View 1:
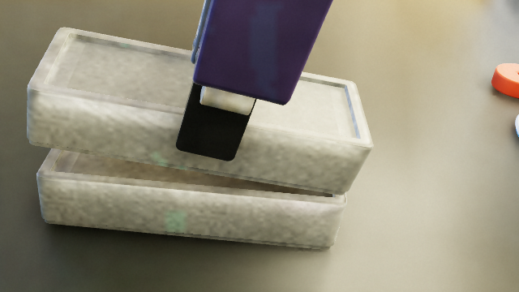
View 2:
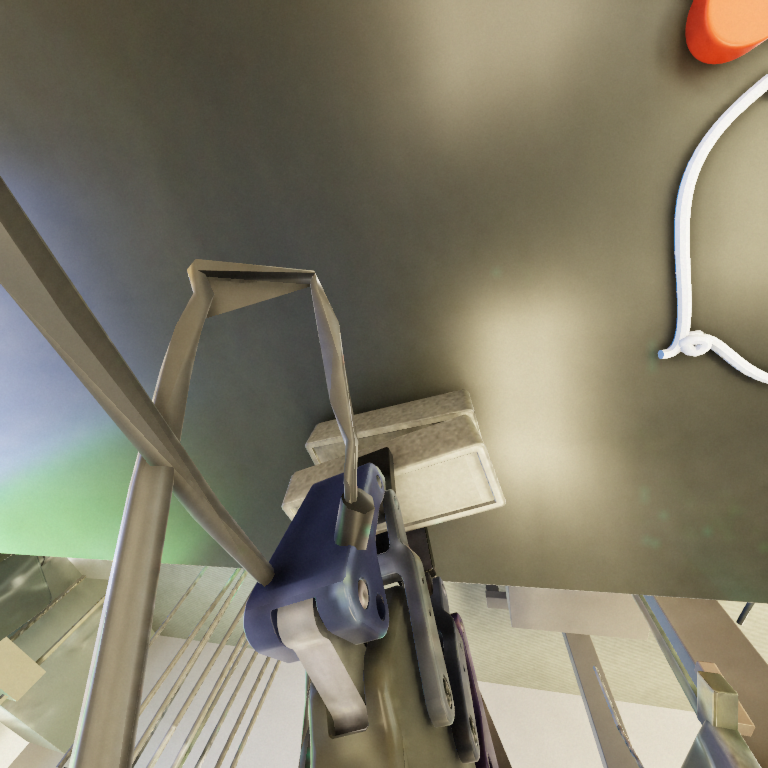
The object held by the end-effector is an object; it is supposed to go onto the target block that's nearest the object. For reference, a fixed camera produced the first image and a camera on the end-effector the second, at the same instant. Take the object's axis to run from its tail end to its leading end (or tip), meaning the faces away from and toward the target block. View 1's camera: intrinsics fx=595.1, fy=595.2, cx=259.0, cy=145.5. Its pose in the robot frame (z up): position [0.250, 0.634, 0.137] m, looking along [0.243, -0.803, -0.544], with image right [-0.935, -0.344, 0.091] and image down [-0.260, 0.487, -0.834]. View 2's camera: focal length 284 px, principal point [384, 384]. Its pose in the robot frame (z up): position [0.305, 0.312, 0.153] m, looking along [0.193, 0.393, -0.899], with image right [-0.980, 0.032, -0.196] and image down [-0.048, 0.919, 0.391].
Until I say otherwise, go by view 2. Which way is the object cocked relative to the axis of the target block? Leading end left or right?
Left
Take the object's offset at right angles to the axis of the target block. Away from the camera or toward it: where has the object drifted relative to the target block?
Away from it
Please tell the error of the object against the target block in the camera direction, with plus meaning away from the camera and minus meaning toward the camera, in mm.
+2.8 mm
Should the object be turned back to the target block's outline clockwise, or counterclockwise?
clockwise
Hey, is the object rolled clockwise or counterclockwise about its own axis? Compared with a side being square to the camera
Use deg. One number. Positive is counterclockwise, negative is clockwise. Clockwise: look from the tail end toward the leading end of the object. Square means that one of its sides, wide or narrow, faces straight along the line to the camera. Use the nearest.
25.9
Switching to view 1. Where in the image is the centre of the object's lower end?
[196, 138]
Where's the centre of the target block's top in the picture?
[198, 156]
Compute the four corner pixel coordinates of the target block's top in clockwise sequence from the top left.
[69, 114], [339, 140], [348, 205], [32, 176]
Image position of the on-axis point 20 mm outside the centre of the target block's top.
[200, 117]
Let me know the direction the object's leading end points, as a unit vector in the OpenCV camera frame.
[-0.22, 0.78, 0.59]
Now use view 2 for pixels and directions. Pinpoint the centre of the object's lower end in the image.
[388, 470]
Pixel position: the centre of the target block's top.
[391, 456]
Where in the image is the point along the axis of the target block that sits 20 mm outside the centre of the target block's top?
[386, 475]
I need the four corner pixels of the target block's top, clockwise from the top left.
[302, 443], [473, 407], [491, 470], [328, 493]
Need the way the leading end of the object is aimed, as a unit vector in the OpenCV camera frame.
[0.05, -0.41, 0.91]
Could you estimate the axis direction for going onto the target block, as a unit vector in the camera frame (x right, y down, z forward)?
[0.20, -0.39, 0.90]
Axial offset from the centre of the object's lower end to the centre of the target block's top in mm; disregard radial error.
11.2 mm
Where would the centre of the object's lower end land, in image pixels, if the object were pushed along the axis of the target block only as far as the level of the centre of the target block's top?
[391, 459]
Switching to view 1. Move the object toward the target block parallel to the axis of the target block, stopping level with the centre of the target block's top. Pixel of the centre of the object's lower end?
[195, 160]
